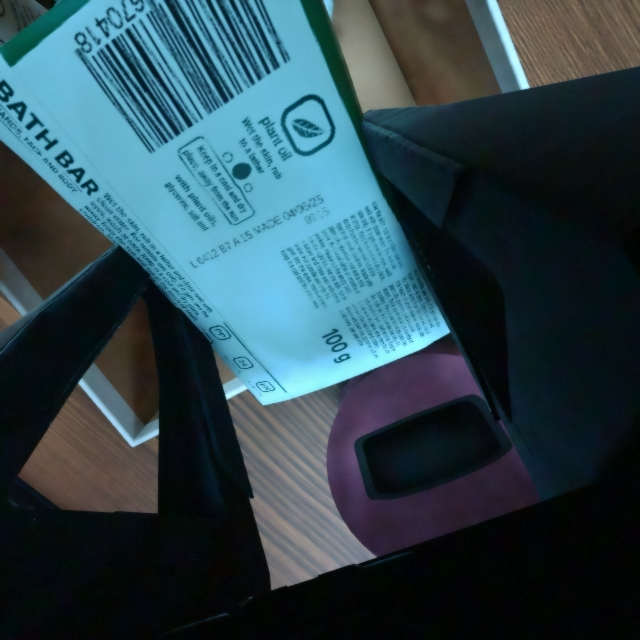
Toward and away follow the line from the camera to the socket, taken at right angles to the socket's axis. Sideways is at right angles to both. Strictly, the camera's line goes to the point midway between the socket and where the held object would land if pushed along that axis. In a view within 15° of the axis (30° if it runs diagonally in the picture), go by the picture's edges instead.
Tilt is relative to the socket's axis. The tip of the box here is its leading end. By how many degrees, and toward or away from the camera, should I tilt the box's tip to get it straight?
12.0 degrees, away from the camera.
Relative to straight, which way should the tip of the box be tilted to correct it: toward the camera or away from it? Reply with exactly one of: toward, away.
away
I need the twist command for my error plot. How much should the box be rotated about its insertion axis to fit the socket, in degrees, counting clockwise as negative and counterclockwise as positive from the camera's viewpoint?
3.6°
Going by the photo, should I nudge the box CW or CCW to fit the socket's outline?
Nudge it 3.6° CCW.
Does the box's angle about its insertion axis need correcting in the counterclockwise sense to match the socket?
Yes.
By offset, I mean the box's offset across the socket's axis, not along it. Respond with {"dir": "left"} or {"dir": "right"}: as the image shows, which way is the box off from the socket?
{"dir": "left"}
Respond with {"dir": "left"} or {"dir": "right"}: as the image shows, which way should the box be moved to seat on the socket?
{"dir": "right"}
